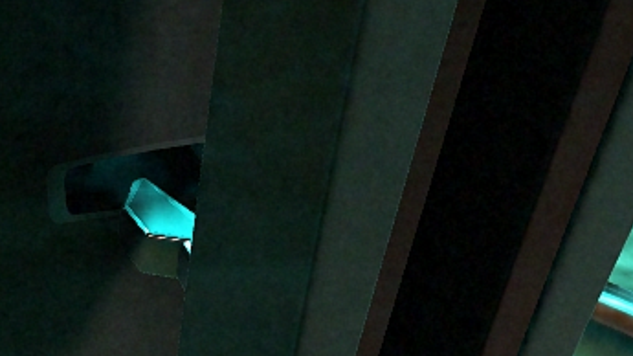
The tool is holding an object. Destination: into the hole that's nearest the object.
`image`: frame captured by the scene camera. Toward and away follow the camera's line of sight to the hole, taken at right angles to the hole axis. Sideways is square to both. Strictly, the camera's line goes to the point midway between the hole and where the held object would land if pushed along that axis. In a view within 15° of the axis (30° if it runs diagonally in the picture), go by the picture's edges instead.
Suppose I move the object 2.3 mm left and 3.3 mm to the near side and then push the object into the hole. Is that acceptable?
Not yet. Turn the object 7° counterclockwise, as seen from its tail end. Then make that move, and push it straight in.

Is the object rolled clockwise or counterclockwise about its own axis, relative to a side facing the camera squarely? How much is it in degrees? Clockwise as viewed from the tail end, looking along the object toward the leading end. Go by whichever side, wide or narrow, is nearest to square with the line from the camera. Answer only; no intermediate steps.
Clockwise, 33°

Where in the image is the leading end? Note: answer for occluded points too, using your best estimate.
(172, 192)

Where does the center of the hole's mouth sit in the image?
(139, 179)

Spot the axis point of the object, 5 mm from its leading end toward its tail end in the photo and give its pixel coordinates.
(187, 217)

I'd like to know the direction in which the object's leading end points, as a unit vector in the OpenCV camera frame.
[-0.26, -0.56, 0.78]

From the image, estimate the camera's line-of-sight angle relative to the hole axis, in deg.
36°

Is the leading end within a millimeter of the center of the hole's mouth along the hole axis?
Yes

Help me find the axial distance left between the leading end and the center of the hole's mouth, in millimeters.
0.6 mm

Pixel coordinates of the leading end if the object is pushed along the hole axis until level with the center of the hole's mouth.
(170, 189)

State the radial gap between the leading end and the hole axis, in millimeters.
4.1 mm
